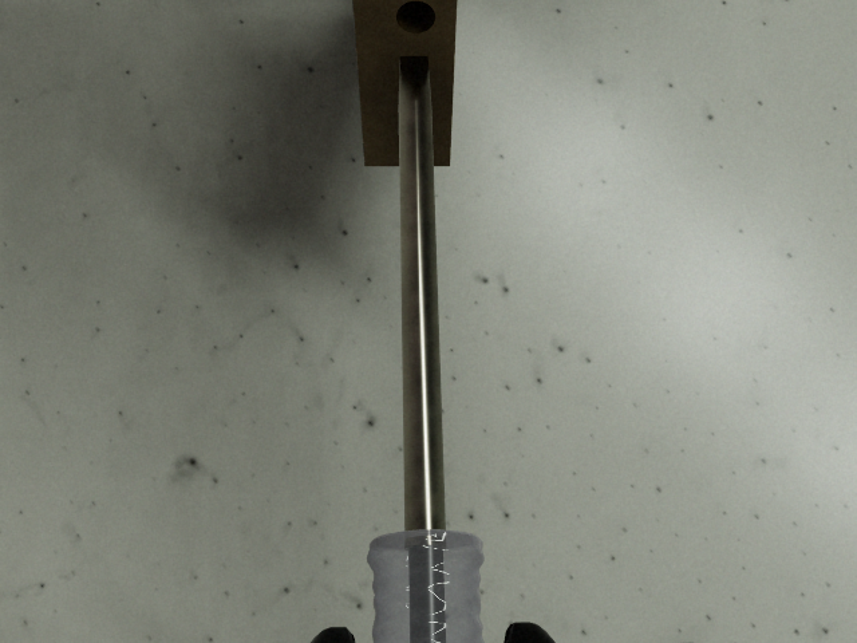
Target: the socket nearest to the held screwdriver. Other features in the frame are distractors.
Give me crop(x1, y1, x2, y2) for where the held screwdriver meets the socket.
crop(210, 0, 530, 320)
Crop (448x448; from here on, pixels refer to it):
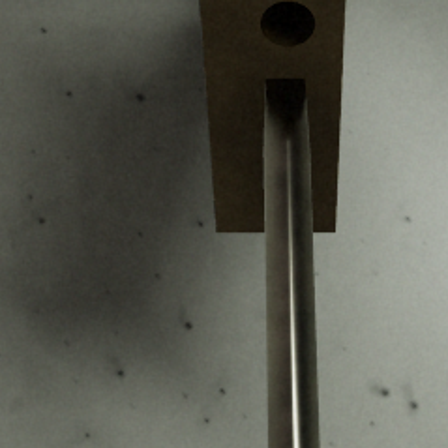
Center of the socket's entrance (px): (287, 24)
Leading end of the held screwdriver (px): (285, 80)
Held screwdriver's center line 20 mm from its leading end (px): (288, 237)
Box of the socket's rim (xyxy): [260, 1, 315, 46]
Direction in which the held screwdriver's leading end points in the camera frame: [-0.03, -0.91, 0.42]
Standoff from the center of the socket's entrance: 2.3 mm
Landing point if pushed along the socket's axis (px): (285, 65)
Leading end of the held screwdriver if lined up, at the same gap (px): (287, 39)
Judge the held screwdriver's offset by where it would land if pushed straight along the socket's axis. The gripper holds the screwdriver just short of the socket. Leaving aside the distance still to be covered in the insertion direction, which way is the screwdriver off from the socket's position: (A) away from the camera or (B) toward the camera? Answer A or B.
A
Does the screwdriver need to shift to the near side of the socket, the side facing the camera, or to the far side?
near
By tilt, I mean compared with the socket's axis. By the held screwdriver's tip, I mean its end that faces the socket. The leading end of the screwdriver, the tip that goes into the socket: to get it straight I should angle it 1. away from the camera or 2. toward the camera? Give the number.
1
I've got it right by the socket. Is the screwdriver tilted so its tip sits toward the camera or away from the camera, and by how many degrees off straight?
Tip toward the camera, 8°
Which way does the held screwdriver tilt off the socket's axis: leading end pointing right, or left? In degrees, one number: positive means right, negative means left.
-1
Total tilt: 8°
